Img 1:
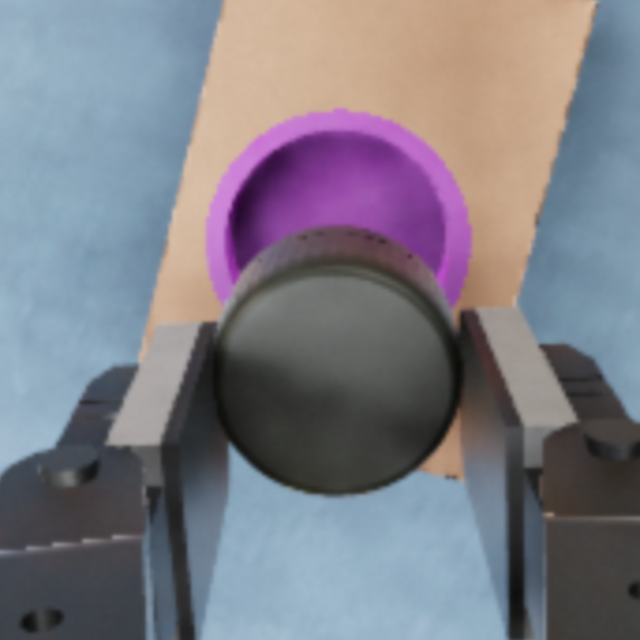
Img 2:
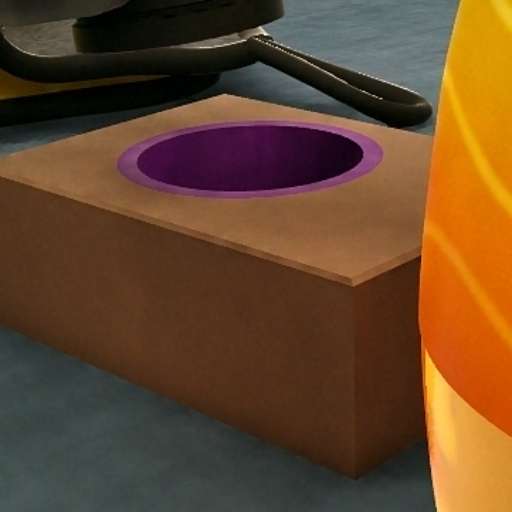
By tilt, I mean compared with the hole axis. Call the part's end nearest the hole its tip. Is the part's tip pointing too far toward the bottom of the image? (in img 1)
No
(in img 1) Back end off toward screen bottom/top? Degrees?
Toward screen bottom, 8°
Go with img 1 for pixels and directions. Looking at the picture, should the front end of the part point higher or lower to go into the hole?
lower
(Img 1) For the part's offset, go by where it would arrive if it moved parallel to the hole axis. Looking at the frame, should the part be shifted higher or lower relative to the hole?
Higher
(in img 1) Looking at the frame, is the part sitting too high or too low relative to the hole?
Too low
